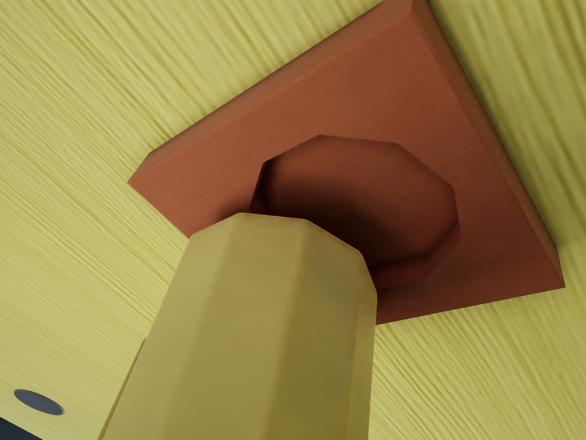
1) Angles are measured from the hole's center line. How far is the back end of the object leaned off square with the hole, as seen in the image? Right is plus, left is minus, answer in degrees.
4°
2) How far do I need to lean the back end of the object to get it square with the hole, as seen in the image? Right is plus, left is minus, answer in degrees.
-4°
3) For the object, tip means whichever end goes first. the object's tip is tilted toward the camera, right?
yes
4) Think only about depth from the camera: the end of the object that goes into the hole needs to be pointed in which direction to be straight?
Away from the camera
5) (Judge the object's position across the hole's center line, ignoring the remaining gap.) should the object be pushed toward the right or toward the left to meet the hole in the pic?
toward the right
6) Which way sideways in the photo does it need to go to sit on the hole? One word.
right
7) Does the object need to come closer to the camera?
Yes.
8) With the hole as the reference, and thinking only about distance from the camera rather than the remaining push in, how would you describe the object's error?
Further from the camera than the target
